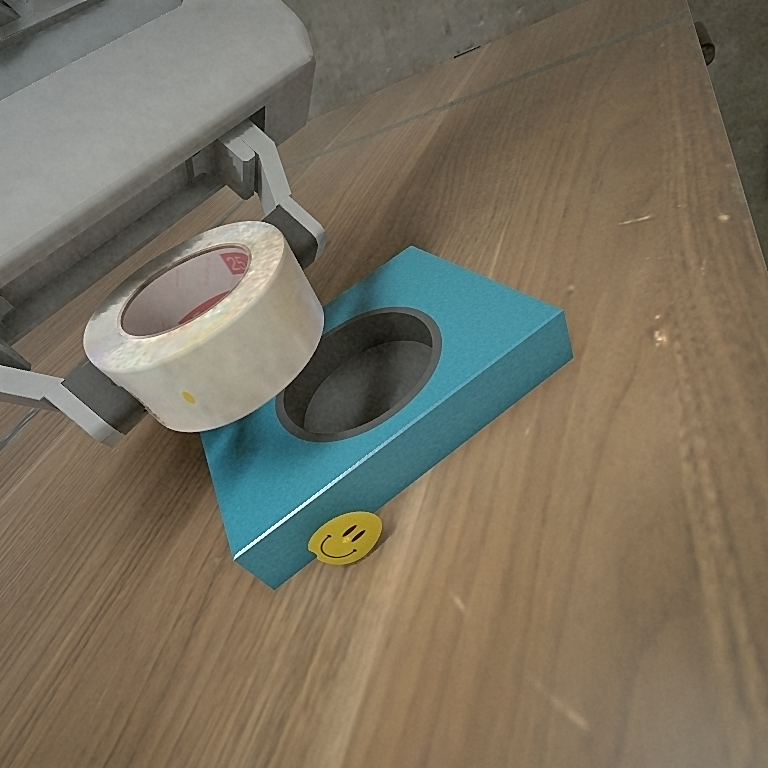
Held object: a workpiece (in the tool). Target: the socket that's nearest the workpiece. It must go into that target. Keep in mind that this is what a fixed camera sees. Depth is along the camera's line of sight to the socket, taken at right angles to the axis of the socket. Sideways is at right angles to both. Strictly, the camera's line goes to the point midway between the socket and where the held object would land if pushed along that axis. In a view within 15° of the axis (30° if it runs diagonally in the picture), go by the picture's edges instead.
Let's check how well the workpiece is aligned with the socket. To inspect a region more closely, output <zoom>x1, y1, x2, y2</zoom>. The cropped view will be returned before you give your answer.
<zoom>60, 260, 530, 730</zoom>
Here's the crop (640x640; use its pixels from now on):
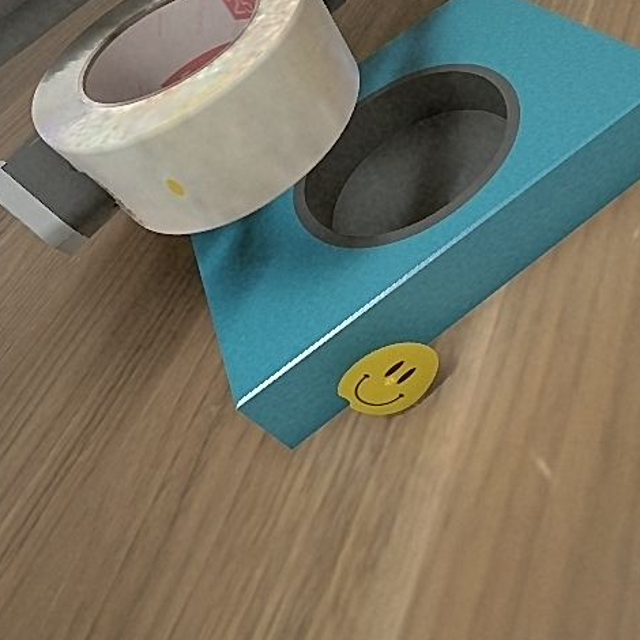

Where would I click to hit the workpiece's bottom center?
(241,124)

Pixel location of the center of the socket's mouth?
(403,145)

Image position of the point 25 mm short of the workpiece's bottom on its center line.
(181,47)

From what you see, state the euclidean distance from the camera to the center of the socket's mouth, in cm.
19.2 cm

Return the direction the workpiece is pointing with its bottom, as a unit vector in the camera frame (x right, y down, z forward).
[0.31, 0.64, 0.70]

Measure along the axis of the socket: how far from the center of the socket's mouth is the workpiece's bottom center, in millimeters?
38.8 mm

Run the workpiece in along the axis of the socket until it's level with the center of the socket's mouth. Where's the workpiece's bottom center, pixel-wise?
(321,221)

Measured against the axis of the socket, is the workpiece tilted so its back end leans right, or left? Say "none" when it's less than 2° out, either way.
Right

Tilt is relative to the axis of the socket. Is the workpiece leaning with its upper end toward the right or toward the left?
Its upper end is leaning toward the right.

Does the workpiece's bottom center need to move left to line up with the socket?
No

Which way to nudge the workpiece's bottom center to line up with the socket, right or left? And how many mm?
Right, 32.7 mm

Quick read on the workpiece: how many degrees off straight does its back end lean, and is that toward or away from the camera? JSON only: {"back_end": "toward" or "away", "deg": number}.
{"back_end": "toward", "deg": 7}

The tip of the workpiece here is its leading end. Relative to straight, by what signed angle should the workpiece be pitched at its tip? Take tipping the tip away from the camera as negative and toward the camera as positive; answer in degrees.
+7°

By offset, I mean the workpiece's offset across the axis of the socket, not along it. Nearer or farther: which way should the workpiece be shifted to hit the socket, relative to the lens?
Farther

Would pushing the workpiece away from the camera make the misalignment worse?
No
